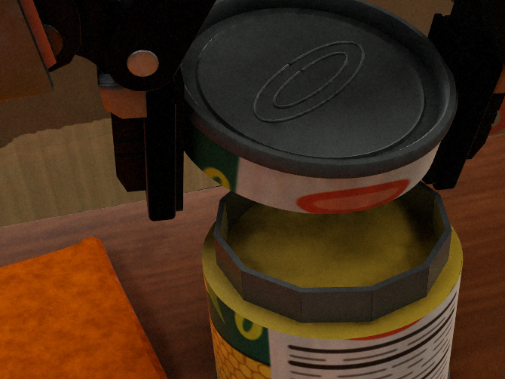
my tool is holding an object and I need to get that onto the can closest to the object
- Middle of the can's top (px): (330, 214)
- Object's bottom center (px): (306, 111)
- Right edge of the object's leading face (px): (436, 126)
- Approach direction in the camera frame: [0.03, 0.85, 0.53]
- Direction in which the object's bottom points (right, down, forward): [-0.14, 0.69, 0.71]
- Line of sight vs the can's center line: 55°
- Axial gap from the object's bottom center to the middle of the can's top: 21.4 mm
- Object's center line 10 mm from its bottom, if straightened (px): (305, 72)
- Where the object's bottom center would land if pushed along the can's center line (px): (307, 188)

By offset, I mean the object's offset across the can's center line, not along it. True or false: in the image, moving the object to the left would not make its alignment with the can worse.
False

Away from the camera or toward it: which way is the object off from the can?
away

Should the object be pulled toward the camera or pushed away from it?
pulled

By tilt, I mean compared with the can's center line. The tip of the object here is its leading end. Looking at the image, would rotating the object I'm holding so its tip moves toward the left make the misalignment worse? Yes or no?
Yes

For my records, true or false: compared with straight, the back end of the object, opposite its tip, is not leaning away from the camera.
True

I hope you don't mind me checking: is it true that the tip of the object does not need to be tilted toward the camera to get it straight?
No
